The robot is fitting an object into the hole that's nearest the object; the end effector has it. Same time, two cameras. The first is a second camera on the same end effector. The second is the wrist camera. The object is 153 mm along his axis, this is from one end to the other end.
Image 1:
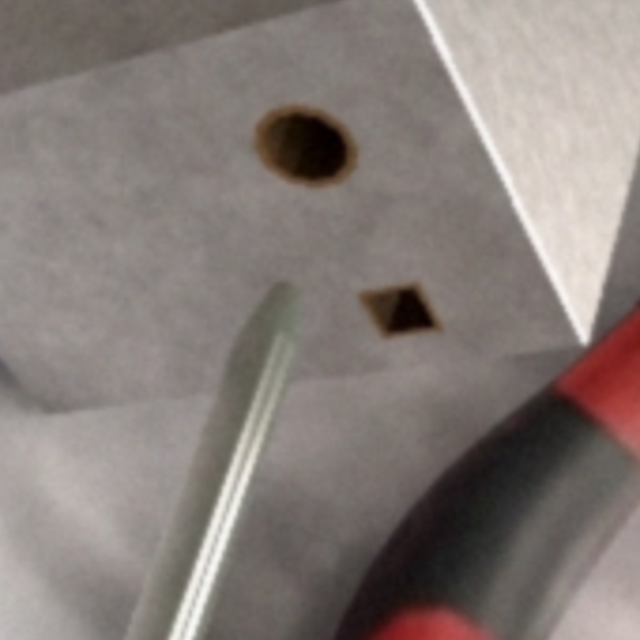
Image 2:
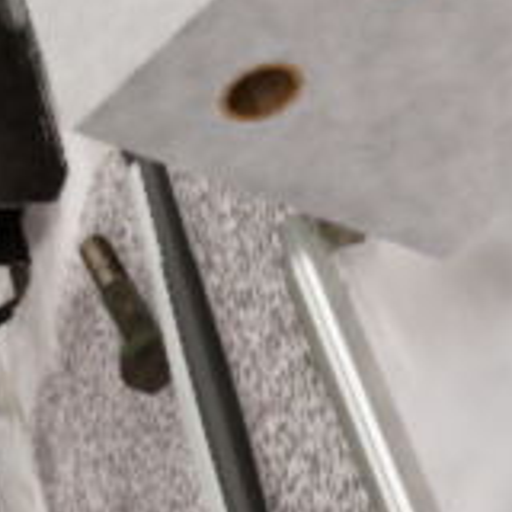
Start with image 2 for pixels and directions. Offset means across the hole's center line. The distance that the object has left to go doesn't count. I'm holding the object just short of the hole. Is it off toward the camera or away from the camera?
It's off toward the camera.

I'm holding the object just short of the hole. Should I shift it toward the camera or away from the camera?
I should shift it away from the camera.

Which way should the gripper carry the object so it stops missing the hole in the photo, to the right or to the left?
It should carry it to the right.
